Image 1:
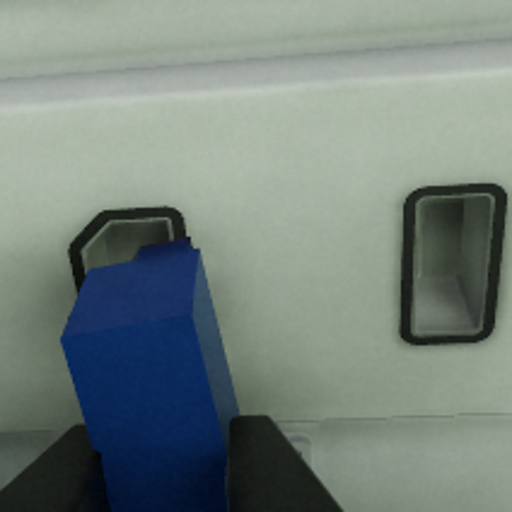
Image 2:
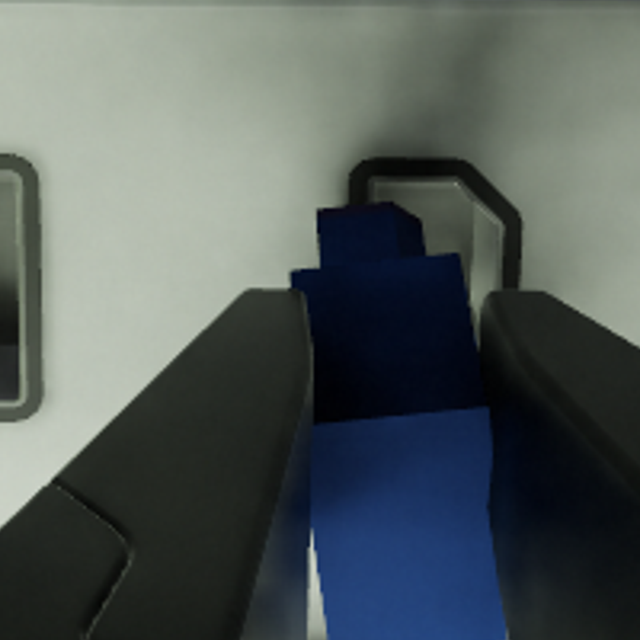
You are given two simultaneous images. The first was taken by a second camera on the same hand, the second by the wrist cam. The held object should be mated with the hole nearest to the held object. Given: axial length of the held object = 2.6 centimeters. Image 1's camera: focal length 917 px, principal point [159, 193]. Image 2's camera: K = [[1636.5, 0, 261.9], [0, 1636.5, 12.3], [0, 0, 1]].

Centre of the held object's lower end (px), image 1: [173, 307]
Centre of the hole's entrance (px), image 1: [136, 288]
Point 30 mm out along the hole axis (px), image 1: [110, 490]
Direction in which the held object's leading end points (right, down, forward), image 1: [0.08, -0.30, 0.95]
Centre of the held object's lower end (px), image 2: [376, 289]
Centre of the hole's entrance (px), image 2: [429, 289]
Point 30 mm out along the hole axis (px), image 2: [484, 476]
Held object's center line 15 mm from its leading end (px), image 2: [392, 420]
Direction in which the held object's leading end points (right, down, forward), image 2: [-0.01, -0.47, 0.88]
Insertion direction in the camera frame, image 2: [-0.02, -0.23, 0.97]
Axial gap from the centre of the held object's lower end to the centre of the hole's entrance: 2.6 mm
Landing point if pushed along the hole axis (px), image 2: [374, 276]
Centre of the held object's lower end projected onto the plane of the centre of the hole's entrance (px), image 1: [174, 293]
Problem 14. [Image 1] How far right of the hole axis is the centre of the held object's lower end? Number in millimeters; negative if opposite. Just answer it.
4.6
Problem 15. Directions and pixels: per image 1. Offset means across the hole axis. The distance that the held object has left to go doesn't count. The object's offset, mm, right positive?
4.6 mm
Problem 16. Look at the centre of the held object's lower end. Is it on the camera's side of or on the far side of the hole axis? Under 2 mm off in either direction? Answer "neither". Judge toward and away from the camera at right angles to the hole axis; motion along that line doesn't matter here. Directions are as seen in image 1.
neither
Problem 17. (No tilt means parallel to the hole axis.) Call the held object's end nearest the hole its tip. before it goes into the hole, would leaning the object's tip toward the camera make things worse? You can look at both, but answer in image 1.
no
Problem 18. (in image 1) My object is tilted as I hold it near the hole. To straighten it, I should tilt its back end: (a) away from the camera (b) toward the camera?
a
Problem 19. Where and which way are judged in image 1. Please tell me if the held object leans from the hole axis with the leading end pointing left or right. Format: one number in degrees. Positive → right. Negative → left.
3
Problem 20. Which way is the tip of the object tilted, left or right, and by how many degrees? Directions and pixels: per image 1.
Right, 3 degrees
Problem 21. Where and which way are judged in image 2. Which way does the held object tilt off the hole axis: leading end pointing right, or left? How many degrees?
4 degrees right
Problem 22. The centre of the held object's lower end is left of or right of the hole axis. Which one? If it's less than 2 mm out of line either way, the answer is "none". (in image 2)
Left
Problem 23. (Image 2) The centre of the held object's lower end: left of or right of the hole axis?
Left
